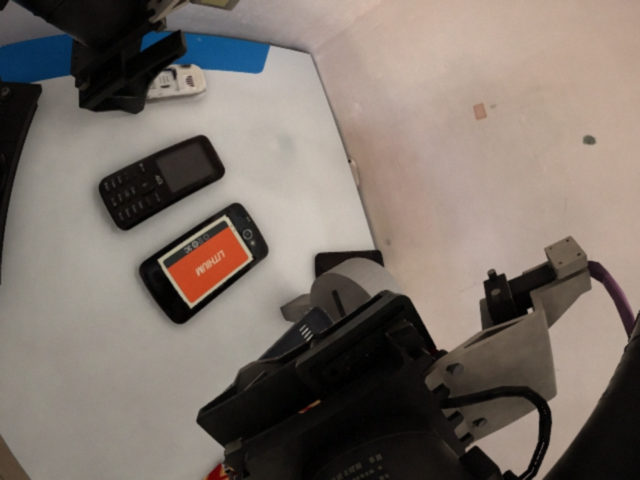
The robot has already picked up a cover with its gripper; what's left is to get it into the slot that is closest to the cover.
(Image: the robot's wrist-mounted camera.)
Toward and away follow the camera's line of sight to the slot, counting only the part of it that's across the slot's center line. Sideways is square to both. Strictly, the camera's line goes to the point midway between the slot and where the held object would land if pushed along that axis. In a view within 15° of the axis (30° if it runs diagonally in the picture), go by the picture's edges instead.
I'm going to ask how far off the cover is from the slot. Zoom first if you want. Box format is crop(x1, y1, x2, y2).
crop(290, 280, 400, 390)
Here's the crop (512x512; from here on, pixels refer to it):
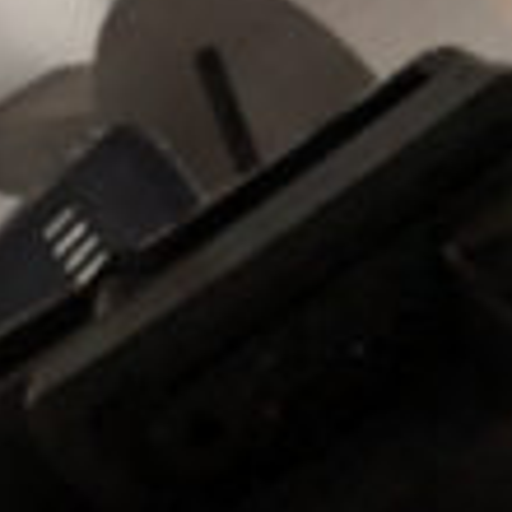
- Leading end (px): (205, 212)
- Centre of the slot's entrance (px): (252, 177)
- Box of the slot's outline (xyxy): [195, 46, 311, 298]
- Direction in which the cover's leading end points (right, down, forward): [0.59, -0.48, 0.65]
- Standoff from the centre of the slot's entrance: 14 mm
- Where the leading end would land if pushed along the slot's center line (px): (257, 173)
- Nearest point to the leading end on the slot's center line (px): (201, 216)
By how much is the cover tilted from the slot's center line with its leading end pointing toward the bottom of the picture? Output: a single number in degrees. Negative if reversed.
-10
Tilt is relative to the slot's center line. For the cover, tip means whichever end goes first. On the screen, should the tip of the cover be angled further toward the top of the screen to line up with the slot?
No
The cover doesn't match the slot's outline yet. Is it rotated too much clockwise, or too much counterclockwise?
It's rotated too much counterclockwise.
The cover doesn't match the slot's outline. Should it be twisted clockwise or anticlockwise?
clockwise
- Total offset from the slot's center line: 2 mm
